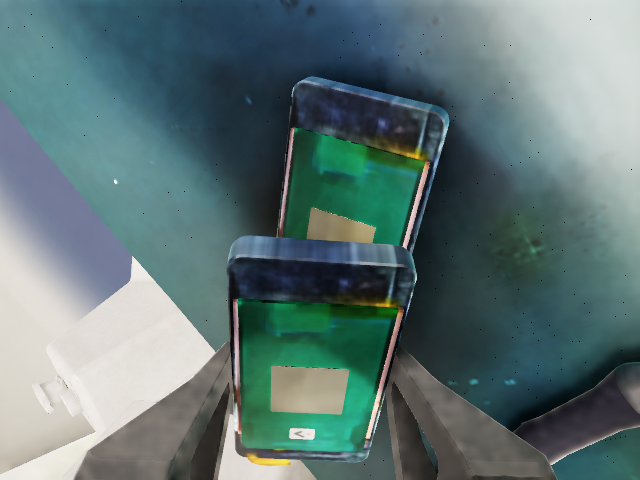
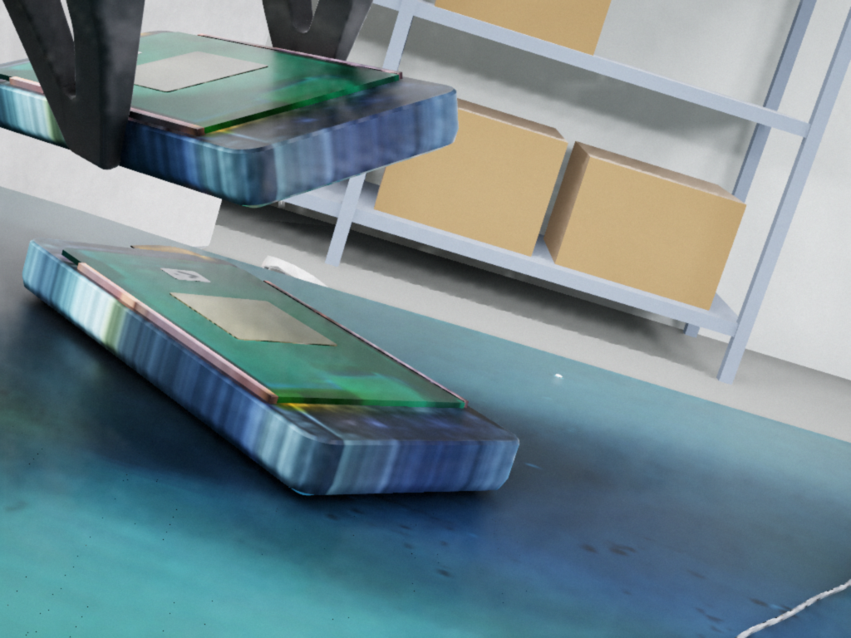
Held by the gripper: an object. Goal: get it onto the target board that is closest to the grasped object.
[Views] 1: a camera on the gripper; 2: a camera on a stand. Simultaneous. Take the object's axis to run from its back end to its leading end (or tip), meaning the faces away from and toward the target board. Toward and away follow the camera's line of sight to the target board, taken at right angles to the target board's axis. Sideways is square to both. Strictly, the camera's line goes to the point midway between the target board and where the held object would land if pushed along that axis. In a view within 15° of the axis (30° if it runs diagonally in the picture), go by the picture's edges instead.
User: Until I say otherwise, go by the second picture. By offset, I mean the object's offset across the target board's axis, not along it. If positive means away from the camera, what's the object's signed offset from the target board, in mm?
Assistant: +20.7 mm

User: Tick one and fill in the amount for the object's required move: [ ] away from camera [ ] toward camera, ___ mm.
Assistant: Toward camera, 20.7 mm

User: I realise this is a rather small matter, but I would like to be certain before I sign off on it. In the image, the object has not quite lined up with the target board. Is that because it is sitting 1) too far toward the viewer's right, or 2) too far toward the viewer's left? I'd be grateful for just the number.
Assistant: 2

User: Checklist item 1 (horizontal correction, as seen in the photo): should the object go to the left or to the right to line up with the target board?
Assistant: Right

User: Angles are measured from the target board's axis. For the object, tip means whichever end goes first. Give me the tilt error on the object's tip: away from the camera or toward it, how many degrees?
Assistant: Away from the camera, 9°

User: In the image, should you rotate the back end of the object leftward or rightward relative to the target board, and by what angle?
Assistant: Rightward, 21°

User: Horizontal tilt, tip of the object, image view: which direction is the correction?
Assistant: Left

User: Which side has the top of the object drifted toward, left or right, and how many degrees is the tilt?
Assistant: Left, 21°
